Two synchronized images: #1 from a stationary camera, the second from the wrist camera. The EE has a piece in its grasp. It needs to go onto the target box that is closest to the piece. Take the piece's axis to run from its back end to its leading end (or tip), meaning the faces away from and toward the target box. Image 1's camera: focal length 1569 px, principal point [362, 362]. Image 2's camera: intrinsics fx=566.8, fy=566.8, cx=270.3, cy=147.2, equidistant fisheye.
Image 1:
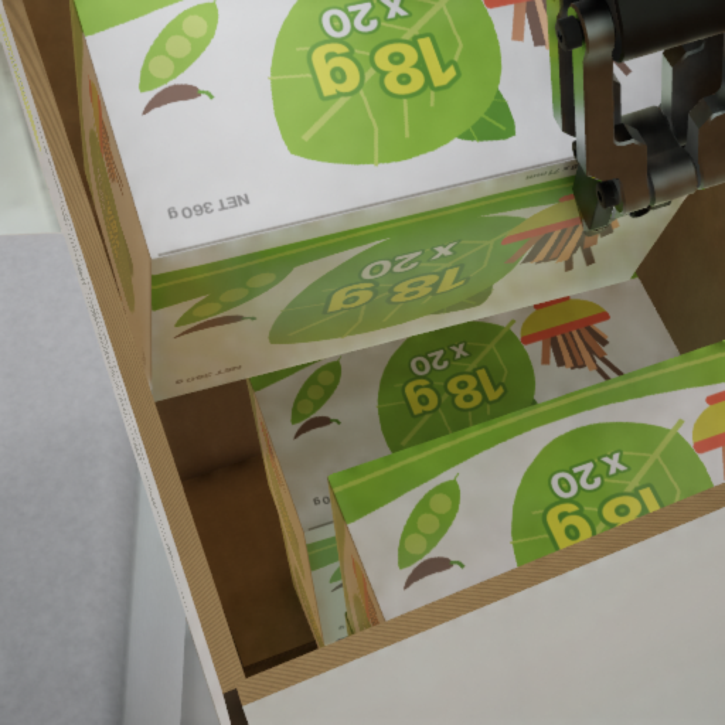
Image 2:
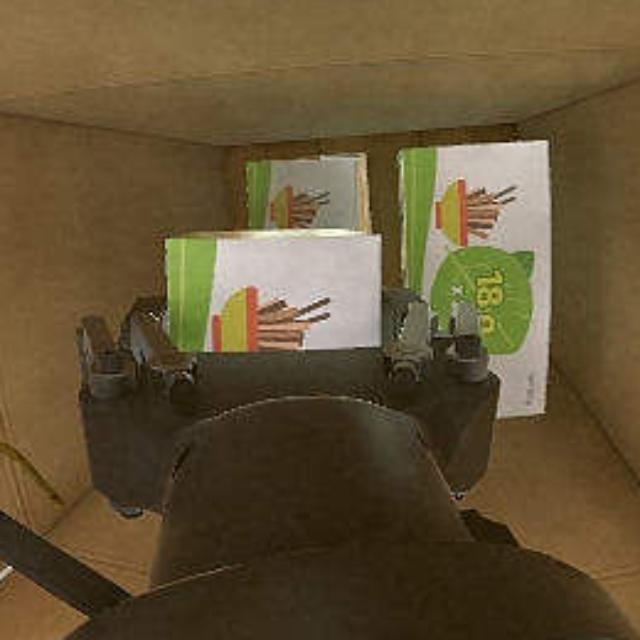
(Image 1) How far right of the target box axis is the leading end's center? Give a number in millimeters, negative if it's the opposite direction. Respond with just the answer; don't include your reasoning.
-32.3

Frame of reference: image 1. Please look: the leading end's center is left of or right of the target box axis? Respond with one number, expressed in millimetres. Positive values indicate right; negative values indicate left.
-32.3

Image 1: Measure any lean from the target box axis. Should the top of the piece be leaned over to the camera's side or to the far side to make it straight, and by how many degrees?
To the far side, 12 degrees.

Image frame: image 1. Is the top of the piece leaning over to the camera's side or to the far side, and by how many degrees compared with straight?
To the camera's side, 12 degrees.

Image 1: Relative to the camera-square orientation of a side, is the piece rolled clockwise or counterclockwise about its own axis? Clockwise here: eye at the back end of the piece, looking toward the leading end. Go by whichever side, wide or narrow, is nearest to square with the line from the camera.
counterclockwise

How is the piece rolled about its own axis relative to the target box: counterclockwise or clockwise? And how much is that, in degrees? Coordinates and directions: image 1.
0°

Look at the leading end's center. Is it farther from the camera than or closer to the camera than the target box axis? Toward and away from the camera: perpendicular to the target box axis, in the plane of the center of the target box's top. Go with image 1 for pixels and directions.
closer

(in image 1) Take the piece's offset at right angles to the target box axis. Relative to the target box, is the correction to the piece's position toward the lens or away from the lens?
Away from the lens
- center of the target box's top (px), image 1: [470, 377]
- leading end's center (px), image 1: [359, 226]
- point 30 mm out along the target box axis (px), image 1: [470, 326]
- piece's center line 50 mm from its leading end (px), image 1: [382, 140]
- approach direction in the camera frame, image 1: [0.05, 0.55, 0.84]
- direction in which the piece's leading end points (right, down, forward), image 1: [-0.12, 0.36, 0.93]
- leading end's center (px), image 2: [270, 368]
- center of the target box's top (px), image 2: [303, 267]
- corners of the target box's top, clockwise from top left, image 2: [245, 161], [356, 158], [359, 369], [253, 366]
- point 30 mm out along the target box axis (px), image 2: [295, 277]
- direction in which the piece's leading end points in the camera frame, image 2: [-0.03, 0.12, 0.99]
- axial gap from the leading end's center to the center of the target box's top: 94.5 mm
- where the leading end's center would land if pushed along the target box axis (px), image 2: [301, 317]
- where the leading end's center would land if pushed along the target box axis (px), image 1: [373, 402]

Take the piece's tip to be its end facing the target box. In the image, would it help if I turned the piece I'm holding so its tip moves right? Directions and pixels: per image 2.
Yes

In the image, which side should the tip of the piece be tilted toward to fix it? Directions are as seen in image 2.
Right

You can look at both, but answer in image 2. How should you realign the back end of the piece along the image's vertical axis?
Tilt it down

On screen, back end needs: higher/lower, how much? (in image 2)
Lower, 6°

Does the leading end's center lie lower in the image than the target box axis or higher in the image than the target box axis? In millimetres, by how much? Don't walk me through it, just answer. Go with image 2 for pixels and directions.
lower, 33.5 mm

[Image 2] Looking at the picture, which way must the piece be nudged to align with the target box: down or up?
Up
